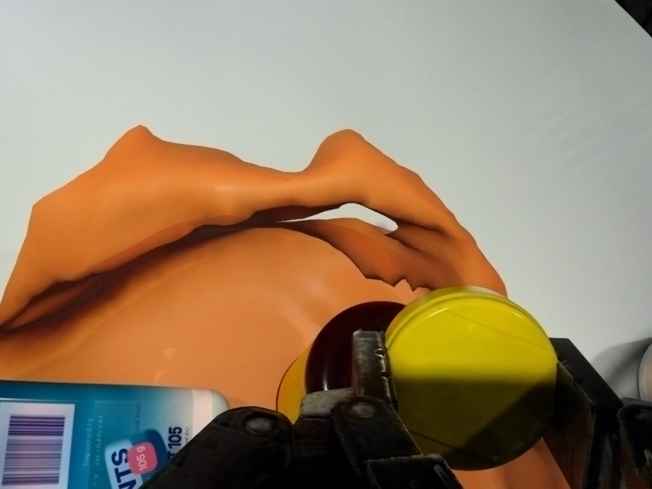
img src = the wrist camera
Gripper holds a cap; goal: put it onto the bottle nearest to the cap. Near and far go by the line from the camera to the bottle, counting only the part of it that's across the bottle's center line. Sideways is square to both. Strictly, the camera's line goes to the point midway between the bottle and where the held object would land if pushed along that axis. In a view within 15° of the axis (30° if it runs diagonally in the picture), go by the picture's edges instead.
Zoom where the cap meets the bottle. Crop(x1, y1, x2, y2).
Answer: crop(280, 179, 590, 489)
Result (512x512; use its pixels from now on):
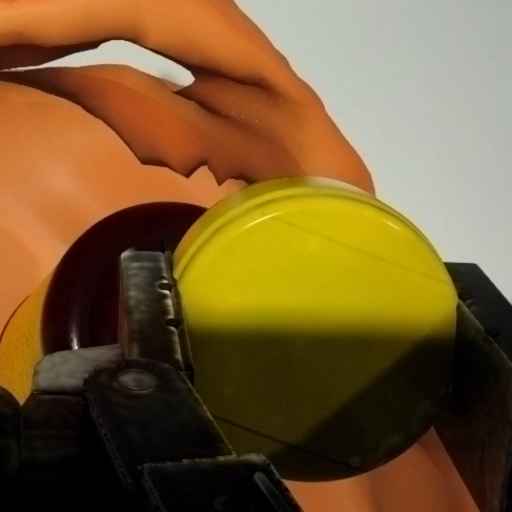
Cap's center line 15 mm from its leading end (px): x=316, y=345
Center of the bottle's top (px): x=217, y=311
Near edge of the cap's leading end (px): x=167, y=352
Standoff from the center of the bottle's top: 22 mm

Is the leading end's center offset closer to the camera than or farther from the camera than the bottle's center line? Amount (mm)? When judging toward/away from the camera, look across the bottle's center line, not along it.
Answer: Farther, 3 mm

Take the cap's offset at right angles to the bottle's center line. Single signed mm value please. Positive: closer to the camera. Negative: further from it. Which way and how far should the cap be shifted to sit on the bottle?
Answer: 3

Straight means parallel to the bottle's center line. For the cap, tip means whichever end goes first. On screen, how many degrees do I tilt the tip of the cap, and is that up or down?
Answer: 19°, down
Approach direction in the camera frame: [-0.19, 0.32, 0.93]

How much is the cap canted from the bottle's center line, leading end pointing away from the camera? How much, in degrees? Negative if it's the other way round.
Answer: +23

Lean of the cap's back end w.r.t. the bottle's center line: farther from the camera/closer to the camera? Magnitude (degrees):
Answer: Closer, 23 deg
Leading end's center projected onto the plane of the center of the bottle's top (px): x=247, y=331

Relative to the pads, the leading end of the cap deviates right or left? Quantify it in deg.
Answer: Right, 1 deg

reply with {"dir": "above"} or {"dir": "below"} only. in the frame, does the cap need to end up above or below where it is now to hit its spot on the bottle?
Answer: {"dir": "above"}
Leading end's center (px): x=297, y=310
